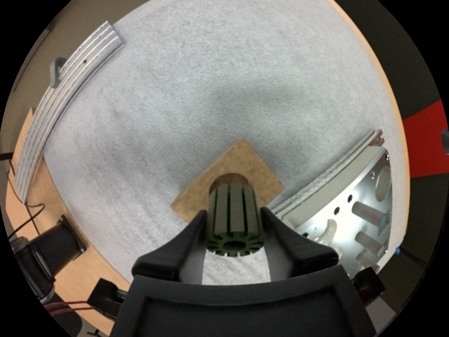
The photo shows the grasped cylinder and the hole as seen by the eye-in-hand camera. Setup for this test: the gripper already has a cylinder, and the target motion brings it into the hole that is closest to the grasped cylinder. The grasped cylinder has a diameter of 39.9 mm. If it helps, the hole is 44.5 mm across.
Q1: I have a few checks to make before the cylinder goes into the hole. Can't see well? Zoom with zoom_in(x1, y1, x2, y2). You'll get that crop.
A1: zoom_in(150, 140, 290, 280)
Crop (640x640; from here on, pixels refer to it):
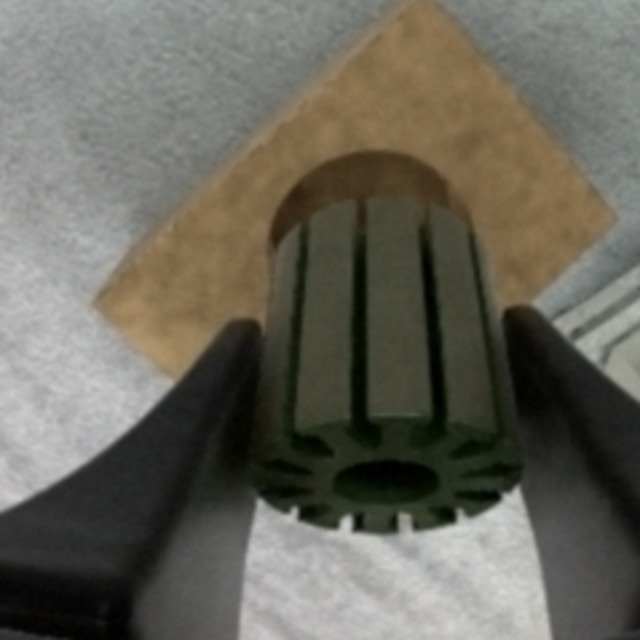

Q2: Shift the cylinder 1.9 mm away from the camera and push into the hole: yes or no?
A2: No. Swing the cylinder's back end 13 deg right and 24 deg towards the camera, pivoting on its leading end. Then make that move, and guide it straight in.
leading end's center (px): (381, 277)
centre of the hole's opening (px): (373, 254)
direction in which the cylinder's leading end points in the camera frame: [0.02, -0.57, 0.82]
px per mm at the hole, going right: 4.8
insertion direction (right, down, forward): [-0.07, -0.15, 0.99]
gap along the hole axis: 19.1 mm
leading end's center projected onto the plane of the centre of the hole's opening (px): (370, 246)
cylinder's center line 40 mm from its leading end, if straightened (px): (418, 379)
